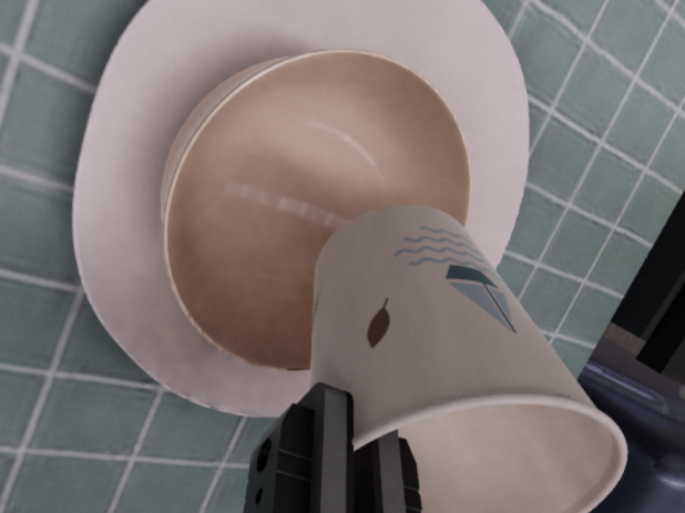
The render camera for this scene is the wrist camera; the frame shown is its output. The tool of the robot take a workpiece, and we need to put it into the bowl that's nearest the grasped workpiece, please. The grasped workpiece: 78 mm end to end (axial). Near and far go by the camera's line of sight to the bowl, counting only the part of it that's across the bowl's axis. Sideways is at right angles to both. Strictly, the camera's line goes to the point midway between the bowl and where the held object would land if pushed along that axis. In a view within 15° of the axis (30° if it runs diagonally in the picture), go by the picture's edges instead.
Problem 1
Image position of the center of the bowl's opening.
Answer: (334, 225)
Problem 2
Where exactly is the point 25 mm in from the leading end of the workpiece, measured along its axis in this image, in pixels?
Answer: (410, 322)
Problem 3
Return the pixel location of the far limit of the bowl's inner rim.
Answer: (429, 297)
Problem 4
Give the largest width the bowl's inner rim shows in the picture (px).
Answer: 333
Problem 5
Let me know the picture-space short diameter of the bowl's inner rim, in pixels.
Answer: 278
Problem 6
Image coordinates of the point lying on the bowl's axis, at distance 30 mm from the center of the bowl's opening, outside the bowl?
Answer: (378, 258)
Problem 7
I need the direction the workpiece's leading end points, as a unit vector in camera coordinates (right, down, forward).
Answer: [-0.11, -0.63, 0.77]
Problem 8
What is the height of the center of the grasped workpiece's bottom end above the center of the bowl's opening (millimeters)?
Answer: 23.1
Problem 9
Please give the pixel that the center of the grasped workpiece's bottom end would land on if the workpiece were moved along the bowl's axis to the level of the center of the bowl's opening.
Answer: (359, 240)
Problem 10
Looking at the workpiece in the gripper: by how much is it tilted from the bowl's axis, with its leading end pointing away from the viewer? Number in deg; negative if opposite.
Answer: 2
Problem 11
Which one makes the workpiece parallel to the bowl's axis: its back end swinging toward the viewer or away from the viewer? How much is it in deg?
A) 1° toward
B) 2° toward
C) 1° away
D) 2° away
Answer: D
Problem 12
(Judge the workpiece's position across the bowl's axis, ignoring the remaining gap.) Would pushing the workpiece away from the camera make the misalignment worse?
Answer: Yes
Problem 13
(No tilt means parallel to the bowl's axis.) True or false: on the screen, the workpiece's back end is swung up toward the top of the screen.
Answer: False
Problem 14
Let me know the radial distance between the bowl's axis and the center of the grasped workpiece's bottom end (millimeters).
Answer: 12.3
